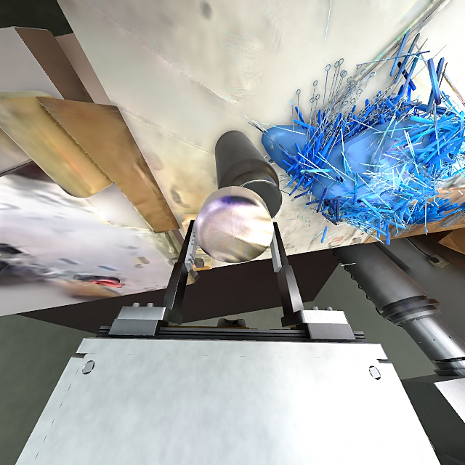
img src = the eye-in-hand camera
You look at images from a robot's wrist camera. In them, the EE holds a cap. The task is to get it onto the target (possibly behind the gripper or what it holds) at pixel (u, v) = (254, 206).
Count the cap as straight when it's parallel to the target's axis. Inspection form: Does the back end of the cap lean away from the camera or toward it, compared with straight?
The back end leans 12° toward the camera.
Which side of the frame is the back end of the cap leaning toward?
Left
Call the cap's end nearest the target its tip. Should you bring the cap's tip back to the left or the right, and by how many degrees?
The left, 5°
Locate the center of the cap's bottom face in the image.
(234, 220)
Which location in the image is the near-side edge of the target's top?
(249, 181)
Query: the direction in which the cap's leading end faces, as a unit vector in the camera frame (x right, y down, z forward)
[0.03, -0.57, 0.82]
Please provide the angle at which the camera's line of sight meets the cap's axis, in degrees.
30 degrees
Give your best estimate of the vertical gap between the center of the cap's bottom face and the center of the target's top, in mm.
13.1 mm
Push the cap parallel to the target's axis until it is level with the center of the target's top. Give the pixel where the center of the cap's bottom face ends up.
(232, 212)
